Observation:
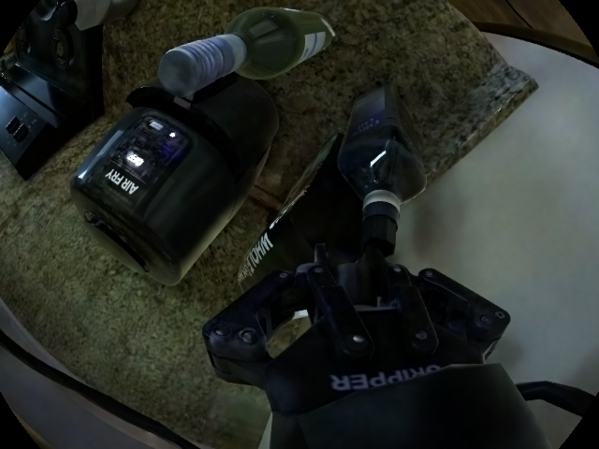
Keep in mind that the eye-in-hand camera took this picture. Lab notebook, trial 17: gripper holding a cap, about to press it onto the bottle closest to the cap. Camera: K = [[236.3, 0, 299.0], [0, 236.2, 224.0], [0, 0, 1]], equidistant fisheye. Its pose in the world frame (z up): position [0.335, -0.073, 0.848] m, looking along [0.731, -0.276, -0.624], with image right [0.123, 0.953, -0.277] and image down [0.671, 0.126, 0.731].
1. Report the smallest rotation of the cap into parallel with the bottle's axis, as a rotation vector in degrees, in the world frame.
[13, -6, 0]

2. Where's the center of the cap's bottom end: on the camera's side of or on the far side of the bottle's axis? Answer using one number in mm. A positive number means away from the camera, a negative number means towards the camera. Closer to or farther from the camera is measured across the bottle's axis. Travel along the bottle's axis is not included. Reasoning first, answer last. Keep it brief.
Leading end at (350, 273), bottle at (378, 248)
Gap along the axis ≈ 27.2 mm
Pushed straight on, it lands at (355, 241)
Its miss has a component of 4.4 px towards the camera
Scale that way ≈ 0.84 px/mm
Offset = 4.4 / 0.84 = 5.2 mm
So: -5.2

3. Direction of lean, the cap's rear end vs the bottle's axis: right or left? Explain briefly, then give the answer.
Leading end at (350, 273)
10 mm back along its center line: (350, 287)
If it were straight, that would be at (347, 286)
The difference has a component of 3.5 px right
At about 1.56 px/mm, that's 3.5 / 1.56 = 2.2 mm
Its rear end leans asin(2.2 / 10) = 13° that way, so its leading end points left
So: Right

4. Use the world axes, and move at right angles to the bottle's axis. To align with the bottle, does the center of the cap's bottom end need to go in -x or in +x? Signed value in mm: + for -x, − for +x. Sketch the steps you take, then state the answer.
Move right ≈ 17.0 mm, along [-0.02, 1.00, 0.00]
Move away from the camera ≈ 5.2 mm, along [1.00, 0.02, 0.00]
x: 17.0 × -0.02 + 5.2 × 1.0 = 4.9 mm
So: -4.9

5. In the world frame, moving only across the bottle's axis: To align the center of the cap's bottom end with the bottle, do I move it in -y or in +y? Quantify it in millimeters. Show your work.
Move right ≈ 17.0 mm, along [-0.02, 1.00, 0.00]
Move away from the camera ≈ 5.2 mm, along [1.00, 0.02, 0.00]
y: 17.0 × 1.0 + 5.2 × 0.02 = 17.1 mm
So: +y, 17.1 mm

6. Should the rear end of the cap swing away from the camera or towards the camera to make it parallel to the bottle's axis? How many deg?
Towards, 7°

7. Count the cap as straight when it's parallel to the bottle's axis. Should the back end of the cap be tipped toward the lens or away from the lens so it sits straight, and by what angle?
Toward the lens, 7°

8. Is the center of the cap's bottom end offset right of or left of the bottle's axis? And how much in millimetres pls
Left, 17.0 mm

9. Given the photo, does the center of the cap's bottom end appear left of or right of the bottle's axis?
Left

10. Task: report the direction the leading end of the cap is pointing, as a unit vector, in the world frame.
[-0.11, -0.22, -0.97]
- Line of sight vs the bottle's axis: 53°
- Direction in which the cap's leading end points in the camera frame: [0.04, -0.81, 0.59]
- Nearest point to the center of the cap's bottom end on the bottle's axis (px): (374, 280)
